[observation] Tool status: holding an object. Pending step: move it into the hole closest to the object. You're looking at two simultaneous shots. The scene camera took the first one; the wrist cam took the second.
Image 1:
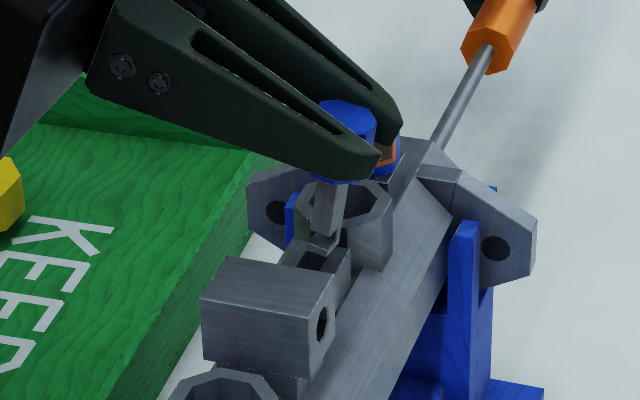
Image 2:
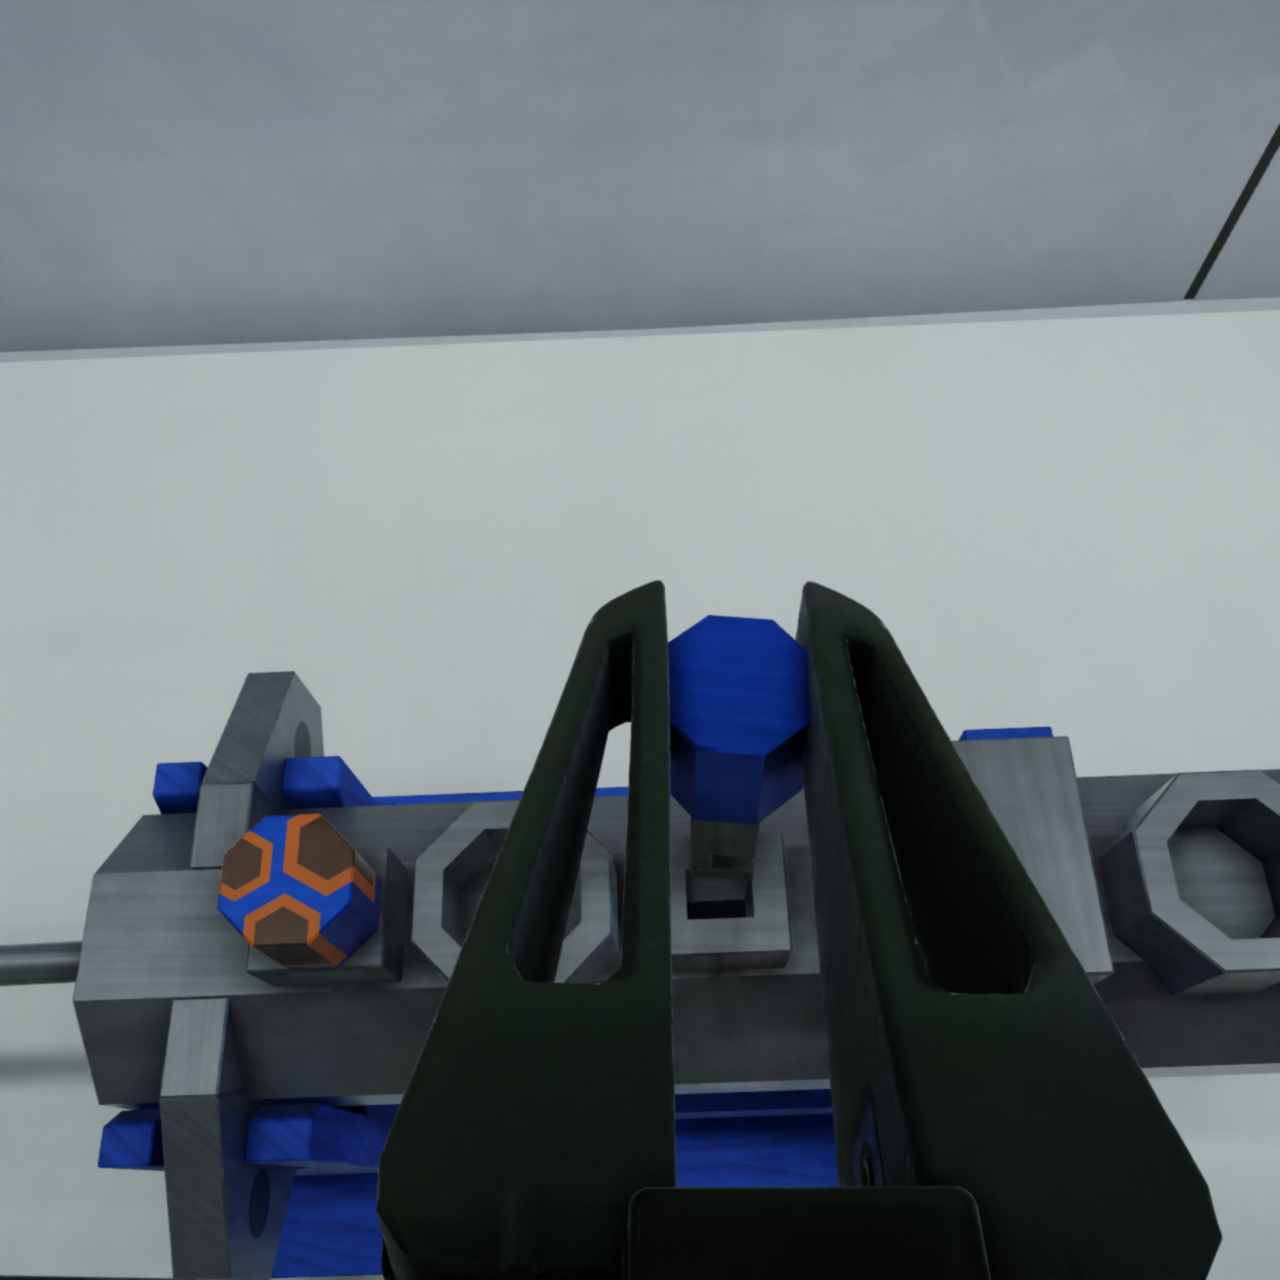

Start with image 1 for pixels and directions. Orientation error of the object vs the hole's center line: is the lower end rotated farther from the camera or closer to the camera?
Farther
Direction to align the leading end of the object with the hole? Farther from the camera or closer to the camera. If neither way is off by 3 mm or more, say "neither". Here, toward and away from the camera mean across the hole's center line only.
neither
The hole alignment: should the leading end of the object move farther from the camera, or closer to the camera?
Farther
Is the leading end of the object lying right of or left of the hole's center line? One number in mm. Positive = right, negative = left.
2.9
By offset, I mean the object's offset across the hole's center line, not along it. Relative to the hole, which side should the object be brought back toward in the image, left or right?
Left
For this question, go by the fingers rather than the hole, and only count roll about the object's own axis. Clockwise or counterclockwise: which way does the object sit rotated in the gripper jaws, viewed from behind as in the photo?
Clockwise
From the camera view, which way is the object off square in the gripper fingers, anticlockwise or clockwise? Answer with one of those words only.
clockwise
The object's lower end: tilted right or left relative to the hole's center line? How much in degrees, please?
8° left
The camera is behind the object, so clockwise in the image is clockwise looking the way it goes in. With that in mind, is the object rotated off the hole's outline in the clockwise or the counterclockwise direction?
It's rotated off in the clockwise direction.
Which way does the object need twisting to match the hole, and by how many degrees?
Counterclockwise, 8°
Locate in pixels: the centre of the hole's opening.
[312, 261]
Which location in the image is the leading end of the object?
[322, 246]
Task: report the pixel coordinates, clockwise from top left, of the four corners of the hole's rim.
[305, 250], [329, 254], [319, 272], [295, 268]
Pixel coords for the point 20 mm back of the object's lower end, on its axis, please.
[332, 186]
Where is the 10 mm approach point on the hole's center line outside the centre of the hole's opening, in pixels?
[311, 230]
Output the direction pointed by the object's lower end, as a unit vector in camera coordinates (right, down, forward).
[-0.13, 0.80, 0.59]
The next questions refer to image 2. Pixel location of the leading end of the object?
[722, 857]
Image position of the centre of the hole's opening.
[719, 892]
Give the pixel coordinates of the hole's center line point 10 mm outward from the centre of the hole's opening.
[721, 874]
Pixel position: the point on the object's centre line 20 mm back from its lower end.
[728, 784]
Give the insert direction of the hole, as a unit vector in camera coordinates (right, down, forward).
[0.04, 0.42, 0.91]
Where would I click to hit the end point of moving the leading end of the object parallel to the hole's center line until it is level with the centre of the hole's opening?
[721, 868]
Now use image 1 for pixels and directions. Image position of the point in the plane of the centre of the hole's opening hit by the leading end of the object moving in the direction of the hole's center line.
[323, 264]
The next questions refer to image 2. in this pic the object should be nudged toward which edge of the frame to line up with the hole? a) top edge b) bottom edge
b
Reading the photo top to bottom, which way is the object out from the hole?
Toward the top
